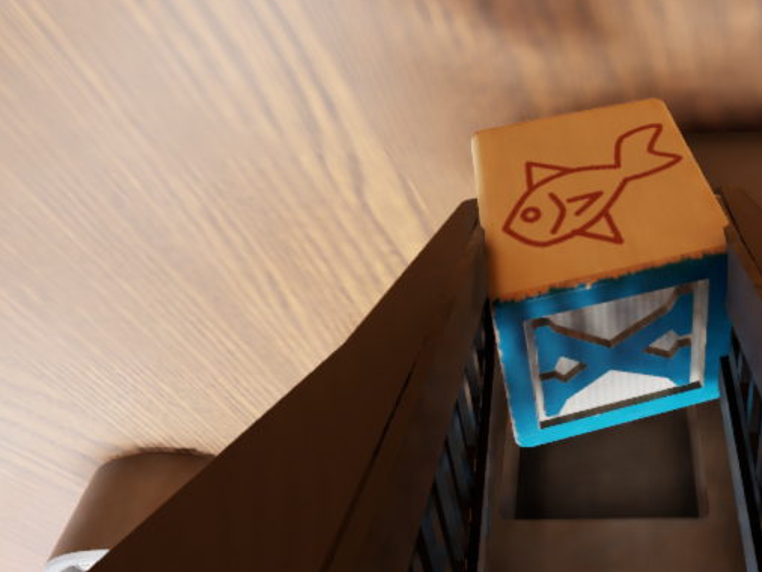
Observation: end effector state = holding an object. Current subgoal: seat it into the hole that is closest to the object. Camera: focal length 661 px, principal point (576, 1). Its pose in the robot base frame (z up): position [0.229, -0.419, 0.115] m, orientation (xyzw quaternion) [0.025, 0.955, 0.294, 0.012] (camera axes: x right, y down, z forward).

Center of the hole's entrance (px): (601, 404)
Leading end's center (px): (600, 324)
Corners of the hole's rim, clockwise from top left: (516, 316), (683, 313), (710, 517), (498, 519)
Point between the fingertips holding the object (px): (602, 227)
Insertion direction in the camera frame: [0.06, 0.83, 0.56]
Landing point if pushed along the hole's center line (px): (604, 390)
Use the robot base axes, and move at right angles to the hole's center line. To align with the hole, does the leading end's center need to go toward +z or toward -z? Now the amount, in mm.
2.3 mm +z
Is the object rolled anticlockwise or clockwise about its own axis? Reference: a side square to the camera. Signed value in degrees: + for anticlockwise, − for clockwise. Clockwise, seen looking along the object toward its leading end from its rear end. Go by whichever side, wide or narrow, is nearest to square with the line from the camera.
11
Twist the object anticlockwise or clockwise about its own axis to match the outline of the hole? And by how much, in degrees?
13° clockwise
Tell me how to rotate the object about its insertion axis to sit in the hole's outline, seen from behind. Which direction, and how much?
Clockwise, 13 degrees
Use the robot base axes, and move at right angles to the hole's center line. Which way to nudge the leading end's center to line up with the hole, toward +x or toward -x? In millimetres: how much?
0.6 mm +x
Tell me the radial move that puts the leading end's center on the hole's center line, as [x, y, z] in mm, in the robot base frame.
[0.6, 0.0, 2.3]
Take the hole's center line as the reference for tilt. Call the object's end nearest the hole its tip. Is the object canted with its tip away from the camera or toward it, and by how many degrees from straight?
Tip toward the camera, 5°
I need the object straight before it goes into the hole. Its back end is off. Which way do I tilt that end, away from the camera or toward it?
Toward the camera.
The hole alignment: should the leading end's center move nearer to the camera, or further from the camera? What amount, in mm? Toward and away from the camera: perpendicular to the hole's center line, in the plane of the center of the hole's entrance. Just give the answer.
2.2 mm nearer
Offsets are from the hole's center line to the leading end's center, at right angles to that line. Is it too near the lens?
No
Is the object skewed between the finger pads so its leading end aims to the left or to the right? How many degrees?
0°
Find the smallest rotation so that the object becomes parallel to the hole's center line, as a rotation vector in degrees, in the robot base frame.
[-5, 0, 0]
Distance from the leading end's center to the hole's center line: 2.4 mm
